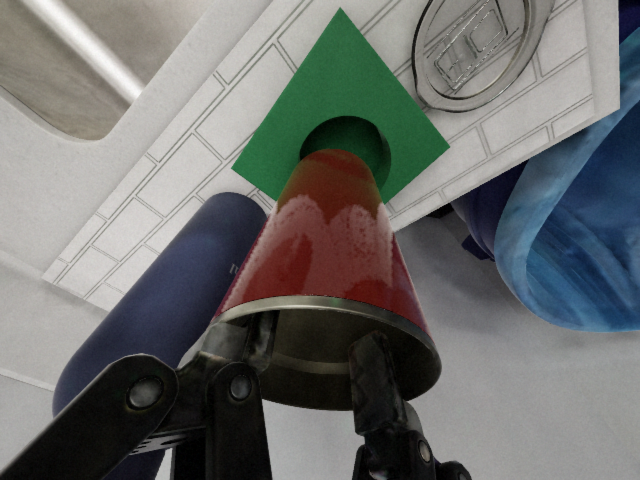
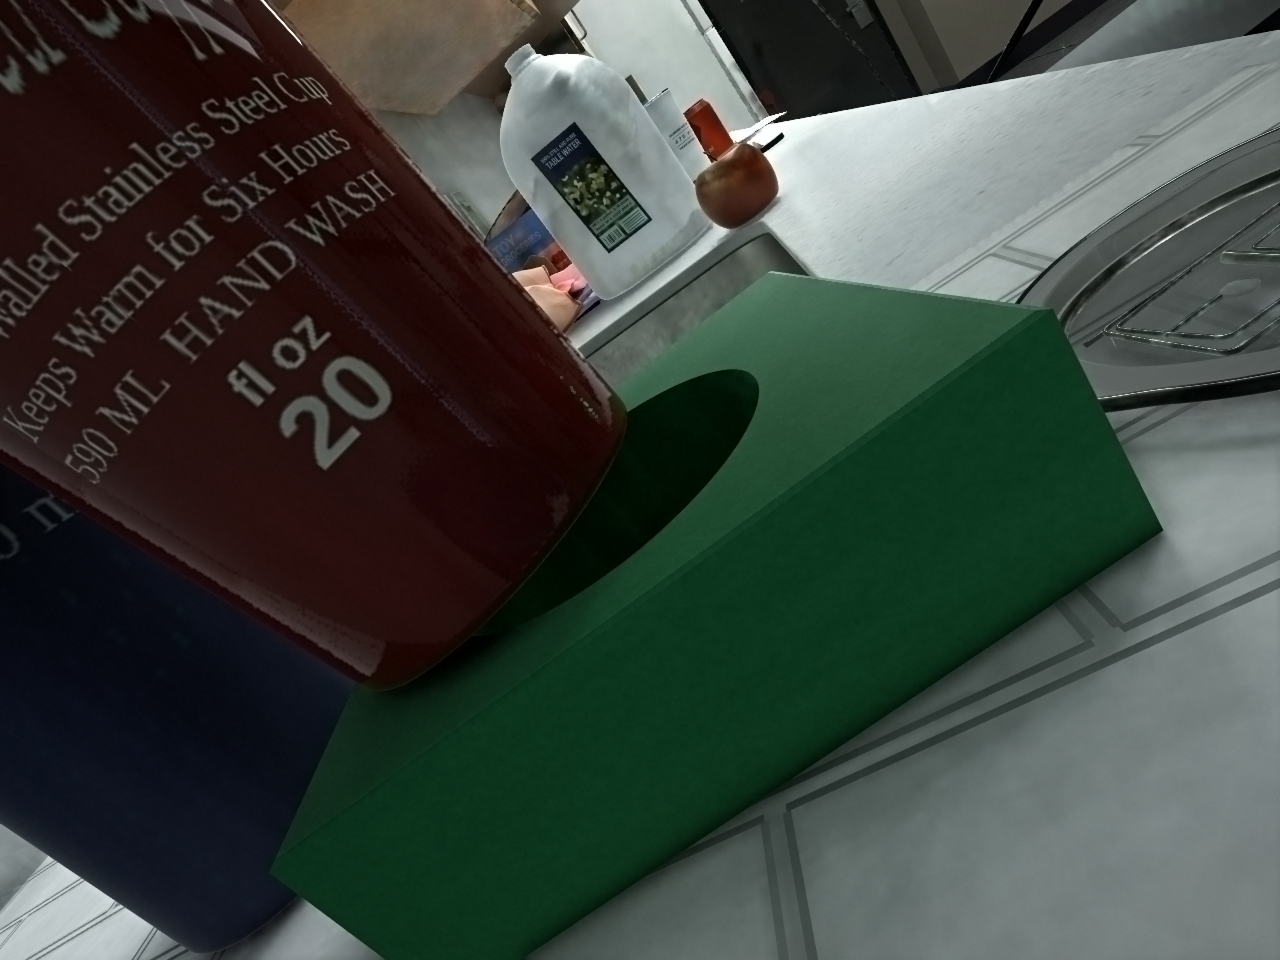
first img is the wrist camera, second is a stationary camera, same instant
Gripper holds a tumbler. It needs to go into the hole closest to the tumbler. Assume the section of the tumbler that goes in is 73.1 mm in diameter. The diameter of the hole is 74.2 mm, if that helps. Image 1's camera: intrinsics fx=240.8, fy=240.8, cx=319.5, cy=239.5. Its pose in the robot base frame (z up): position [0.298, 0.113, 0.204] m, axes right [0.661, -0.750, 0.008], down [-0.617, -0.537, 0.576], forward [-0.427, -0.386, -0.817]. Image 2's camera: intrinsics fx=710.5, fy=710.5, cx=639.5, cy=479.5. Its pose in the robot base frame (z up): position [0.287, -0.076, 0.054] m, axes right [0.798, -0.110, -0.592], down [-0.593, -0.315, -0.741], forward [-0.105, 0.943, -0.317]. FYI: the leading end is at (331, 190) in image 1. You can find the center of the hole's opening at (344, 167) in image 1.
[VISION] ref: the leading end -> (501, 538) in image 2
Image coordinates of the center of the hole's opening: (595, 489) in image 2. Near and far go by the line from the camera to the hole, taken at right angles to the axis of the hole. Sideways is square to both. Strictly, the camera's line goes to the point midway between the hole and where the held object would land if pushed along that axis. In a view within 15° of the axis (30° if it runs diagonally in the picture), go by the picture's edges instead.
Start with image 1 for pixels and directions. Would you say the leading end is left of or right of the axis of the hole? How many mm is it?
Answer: 13.2 mm left
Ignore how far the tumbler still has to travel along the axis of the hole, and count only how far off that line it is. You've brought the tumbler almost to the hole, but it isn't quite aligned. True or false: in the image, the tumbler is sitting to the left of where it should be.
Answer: True
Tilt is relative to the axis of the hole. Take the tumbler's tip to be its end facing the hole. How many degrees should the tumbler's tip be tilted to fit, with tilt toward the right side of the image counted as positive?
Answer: -6°
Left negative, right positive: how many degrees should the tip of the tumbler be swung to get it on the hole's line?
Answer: -6°
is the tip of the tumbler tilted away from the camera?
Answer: no
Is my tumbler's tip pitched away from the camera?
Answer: No.
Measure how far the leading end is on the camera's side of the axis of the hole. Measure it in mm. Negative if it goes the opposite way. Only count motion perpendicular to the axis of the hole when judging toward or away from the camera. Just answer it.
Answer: -14.7
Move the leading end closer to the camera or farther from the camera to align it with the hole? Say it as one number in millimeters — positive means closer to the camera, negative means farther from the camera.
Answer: 14.7
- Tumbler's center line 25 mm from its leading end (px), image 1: (330, 206)
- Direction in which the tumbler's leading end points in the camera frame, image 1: [0.08, -0.64, 0.76]
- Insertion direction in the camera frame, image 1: [-0.01, -0.58, 0.82]
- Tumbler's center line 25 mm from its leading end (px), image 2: (397, 449)
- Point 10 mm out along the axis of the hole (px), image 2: (563, 450)
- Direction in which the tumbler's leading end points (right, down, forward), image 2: [0.69, 0.66, 0.30]
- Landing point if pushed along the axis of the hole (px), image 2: (517, 555)
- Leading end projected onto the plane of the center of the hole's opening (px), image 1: (331, 187)
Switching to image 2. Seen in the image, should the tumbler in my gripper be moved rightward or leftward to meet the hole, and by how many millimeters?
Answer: Rightward, 19.8 mm
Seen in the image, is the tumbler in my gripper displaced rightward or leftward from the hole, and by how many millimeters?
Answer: Leftward, 19.8 mm
